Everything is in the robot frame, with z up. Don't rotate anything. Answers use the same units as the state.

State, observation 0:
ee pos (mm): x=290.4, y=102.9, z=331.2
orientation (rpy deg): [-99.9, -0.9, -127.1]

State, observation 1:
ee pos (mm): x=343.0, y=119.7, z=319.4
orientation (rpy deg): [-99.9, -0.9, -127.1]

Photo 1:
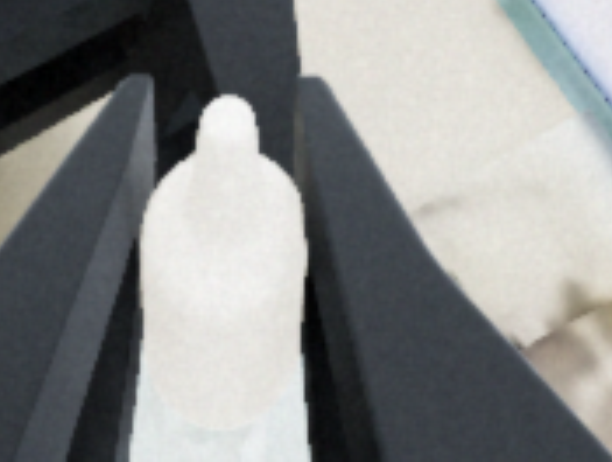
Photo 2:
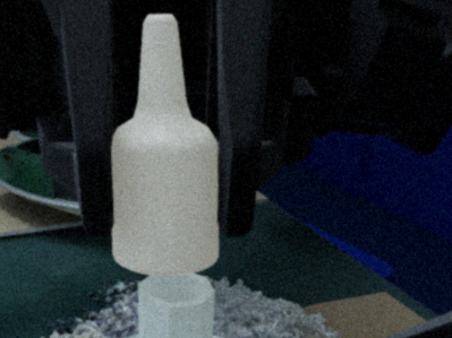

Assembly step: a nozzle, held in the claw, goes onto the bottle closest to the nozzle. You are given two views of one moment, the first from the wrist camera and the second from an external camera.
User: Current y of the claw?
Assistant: 119.7
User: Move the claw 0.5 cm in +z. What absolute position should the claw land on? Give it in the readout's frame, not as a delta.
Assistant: x=343.0, y=119.7, z=324.4
